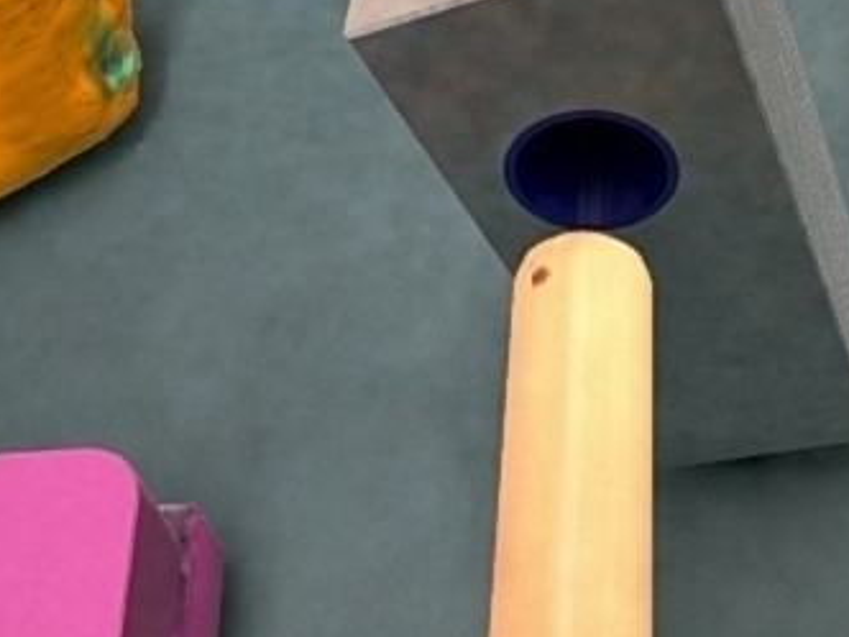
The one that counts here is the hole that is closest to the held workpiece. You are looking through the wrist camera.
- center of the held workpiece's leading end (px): (584, 249)
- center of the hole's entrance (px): (591, 174)
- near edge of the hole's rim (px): (593, 118)
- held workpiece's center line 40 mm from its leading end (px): (571, 605)
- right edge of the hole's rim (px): (668, 177)
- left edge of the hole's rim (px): (514, 171)
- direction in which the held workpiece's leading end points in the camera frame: [0.04, -0.87, 0.49]
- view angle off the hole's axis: 47 degrees

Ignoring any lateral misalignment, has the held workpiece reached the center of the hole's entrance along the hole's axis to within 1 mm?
no
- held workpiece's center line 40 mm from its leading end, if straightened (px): (570, 591)
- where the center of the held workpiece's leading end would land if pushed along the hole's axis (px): (588, 143)

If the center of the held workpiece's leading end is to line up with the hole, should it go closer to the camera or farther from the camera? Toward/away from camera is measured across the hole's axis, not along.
farther

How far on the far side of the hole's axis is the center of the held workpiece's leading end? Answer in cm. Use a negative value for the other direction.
-0.53

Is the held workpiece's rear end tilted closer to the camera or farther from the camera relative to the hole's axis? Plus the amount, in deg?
farther, 5 degrees

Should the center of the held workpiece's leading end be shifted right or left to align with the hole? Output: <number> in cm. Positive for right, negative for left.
0.04

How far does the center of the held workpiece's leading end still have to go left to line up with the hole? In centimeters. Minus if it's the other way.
-0.04
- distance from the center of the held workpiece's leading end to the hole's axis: 0.53 cm
